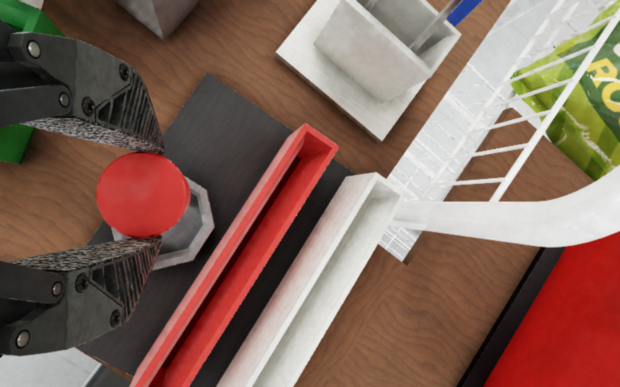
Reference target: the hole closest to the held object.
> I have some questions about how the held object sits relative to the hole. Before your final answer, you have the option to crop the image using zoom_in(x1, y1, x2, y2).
zoom_in(40, 90, 280, 330)
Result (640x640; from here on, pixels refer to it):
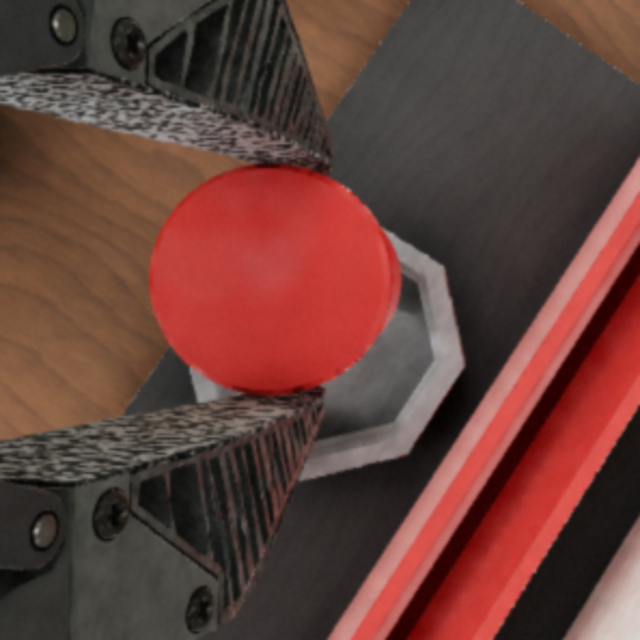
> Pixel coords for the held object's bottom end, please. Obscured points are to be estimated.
[320, 280]
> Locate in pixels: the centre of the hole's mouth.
[325, 343]
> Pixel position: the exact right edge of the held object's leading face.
[402, 280]
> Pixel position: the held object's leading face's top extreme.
[320, 200]
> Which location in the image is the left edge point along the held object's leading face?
[237, 280]
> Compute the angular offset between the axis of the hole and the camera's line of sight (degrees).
7
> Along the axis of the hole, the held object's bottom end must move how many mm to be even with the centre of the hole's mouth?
Can't tell exactly from nearly end-on: probably 0 to 24 mm. A look from the side would help.
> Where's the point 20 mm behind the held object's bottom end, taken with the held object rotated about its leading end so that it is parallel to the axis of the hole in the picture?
[306, 280]
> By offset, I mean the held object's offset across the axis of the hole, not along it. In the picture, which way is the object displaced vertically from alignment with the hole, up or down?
Up
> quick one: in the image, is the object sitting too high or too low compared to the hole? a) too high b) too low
a
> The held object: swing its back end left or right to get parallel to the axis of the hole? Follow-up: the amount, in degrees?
7° right
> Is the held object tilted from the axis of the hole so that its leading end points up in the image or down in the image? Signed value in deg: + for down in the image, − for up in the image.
0
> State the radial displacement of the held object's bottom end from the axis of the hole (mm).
13.3
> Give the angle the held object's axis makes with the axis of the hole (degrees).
7
